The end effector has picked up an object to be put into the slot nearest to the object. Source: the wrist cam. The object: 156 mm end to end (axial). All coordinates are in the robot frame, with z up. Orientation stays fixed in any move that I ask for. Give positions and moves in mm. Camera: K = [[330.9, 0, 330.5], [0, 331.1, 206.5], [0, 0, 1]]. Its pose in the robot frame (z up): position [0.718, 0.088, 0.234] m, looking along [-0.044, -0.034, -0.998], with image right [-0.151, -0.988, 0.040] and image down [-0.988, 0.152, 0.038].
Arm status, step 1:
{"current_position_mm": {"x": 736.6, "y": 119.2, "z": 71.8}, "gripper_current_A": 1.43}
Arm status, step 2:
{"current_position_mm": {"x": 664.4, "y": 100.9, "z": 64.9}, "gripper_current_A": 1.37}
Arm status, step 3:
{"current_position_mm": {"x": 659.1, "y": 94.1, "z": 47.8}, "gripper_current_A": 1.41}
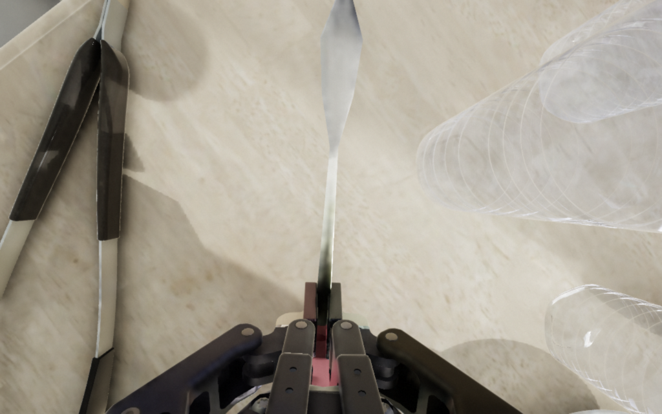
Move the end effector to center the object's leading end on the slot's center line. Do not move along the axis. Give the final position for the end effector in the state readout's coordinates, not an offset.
{"x": 660.0, "y": 96.1, "z": 46.2}
